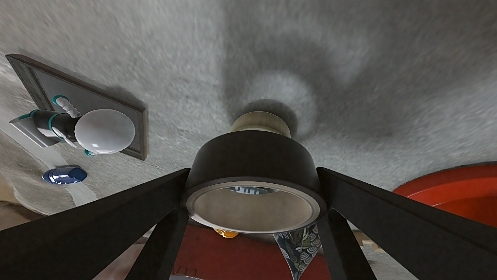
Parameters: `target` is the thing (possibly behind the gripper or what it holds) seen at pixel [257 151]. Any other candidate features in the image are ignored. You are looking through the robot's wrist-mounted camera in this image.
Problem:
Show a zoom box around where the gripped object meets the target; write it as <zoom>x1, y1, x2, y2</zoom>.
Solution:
<zoom>140, 70, 350, 280</zoom>
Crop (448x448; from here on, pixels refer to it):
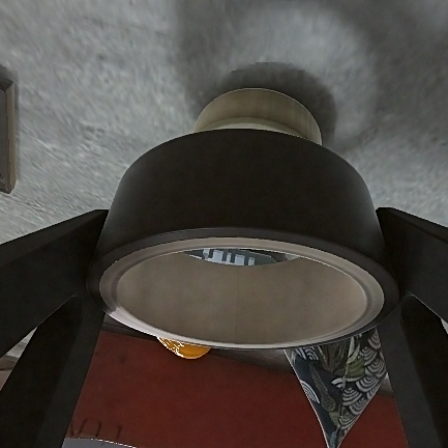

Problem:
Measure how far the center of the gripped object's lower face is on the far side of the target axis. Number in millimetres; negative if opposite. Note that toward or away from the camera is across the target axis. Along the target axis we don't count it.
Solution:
-2

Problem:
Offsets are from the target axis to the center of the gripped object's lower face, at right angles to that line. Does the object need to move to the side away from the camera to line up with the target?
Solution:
Yes

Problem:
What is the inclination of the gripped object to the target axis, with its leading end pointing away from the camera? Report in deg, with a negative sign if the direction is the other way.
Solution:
-1

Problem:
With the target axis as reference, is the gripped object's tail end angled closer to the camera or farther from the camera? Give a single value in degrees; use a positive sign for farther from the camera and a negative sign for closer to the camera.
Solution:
1

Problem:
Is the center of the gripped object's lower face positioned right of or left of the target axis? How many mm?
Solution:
1 mm left

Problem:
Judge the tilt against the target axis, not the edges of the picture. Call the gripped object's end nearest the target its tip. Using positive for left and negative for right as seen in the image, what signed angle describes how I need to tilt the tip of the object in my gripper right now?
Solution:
-6°
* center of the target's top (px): [251, 174]
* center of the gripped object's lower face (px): [241, 219]
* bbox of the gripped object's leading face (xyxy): [117, 127, 370, 273]
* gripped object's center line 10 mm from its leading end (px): [240, 267]
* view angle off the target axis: 47 deg
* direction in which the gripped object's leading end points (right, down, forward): [0.05, -0.71, 0.71]
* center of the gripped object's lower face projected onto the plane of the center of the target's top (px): [249, 168]
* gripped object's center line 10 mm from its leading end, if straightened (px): [234, 266]
